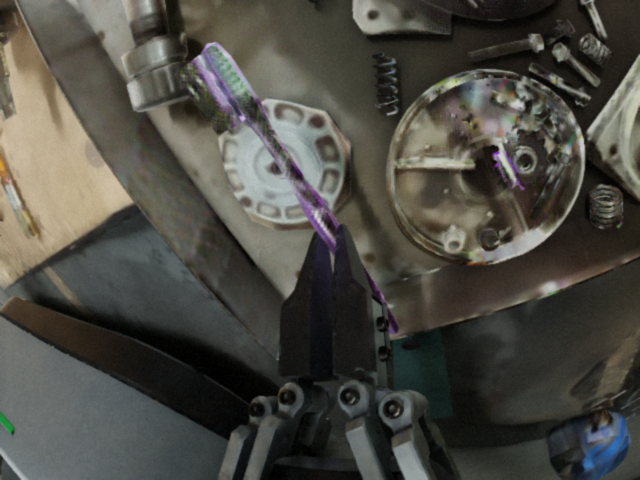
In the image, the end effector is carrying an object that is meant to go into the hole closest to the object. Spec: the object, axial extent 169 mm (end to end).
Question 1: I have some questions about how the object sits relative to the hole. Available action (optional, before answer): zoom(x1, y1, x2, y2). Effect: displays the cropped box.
zoom(340, 290, 440, 390)
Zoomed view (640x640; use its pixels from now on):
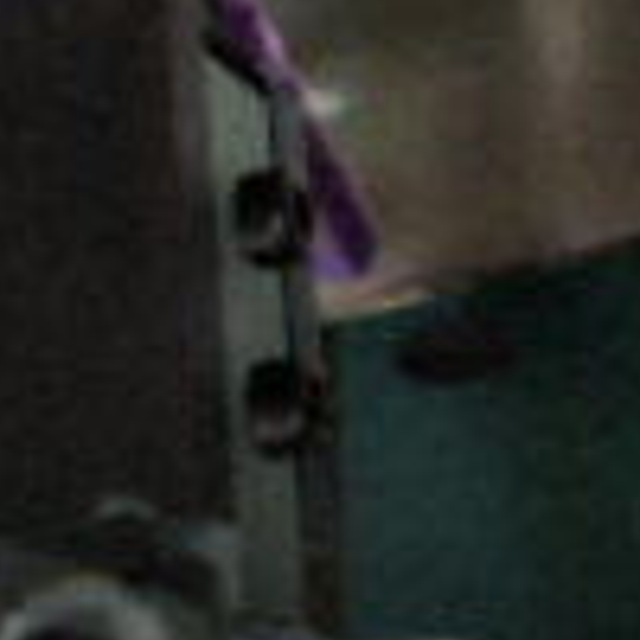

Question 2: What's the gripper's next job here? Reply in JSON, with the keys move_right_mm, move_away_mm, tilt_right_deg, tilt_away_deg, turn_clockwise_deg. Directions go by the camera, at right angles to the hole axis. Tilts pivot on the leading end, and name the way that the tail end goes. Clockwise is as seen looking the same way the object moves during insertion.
{"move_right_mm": 6.4, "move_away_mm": -1.1, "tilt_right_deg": 7, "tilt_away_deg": 7, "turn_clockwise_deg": 0}
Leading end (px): (350, 274)
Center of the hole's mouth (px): (449, 354)
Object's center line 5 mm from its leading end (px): (333, 248)
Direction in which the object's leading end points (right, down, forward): [0.47, 0.68, 0.56]
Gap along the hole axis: 1.53 cm
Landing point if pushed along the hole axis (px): (383, 367)
